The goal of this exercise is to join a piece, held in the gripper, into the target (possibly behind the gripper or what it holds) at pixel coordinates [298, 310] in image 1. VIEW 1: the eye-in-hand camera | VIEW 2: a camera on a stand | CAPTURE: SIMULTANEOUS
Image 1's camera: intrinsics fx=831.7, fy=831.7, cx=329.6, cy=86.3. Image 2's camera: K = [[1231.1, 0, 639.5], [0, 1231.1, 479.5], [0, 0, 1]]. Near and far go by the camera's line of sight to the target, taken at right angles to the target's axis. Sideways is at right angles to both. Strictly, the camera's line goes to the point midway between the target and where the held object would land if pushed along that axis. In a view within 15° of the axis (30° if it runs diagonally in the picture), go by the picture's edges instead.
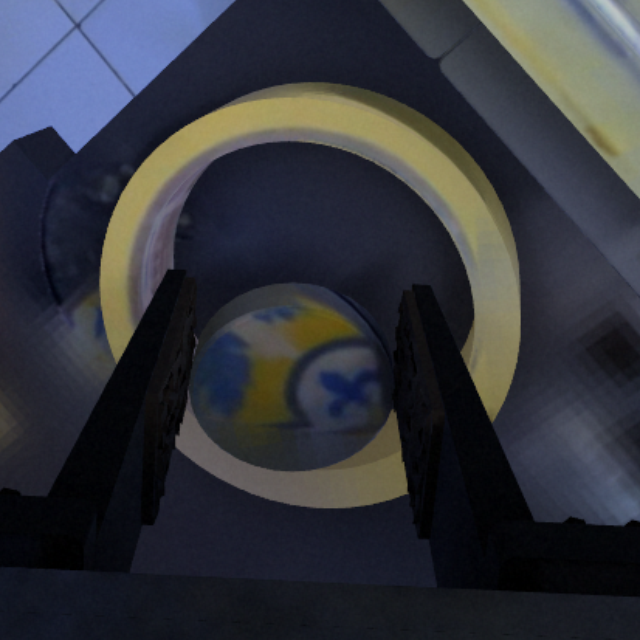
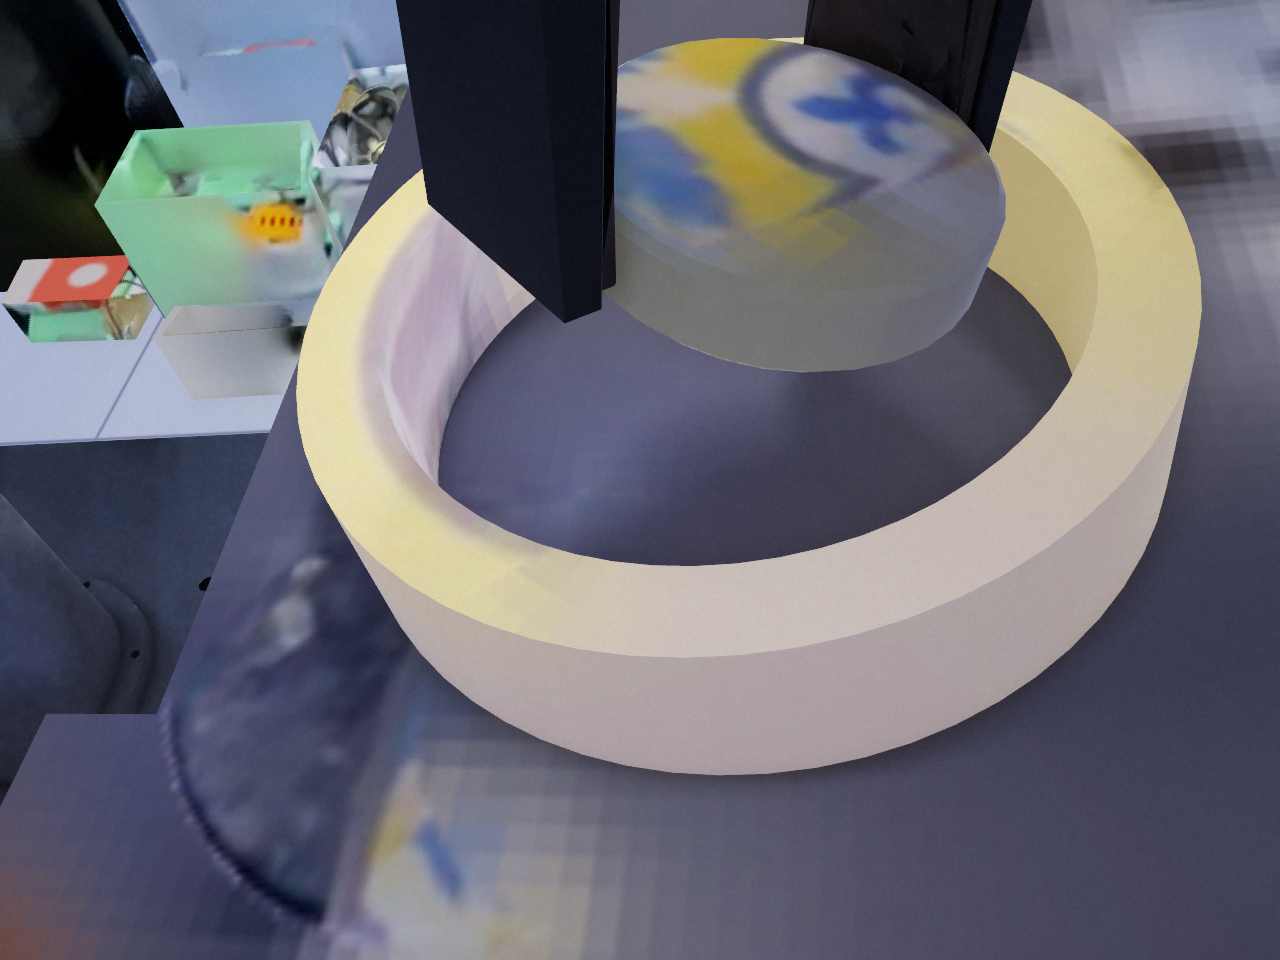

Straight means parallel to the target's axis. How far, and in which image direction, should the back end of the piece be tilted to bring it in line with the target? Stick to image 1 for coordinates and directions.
17° to the left
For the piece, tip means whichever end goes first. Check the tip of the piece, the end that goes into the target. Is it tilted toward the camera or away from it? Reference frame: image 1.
Toward the camera
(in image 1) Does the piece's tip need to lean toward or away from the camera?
It needs to lean away from the camera.
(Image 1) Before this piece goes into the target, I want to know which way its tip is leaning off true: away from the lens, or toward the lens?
Toward the lens
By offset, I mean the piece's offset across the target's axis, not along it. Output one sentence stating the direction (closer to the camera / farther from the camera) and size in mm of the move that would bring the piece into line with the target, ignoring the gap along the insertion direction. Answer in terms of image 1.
Move it 6.6 mm closer to the camera.
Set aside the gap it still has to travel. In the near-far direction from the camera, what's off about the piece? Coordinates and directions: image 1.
It's too far from the camera.
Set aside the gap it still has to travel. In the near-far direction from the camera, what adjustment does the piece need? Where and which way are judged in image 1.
Move it nearer the camera.
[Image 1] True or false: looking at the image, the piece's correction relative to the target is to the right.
False
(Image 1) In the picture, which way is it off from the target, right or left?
right
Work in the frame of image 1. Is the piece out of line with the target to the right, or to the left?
right
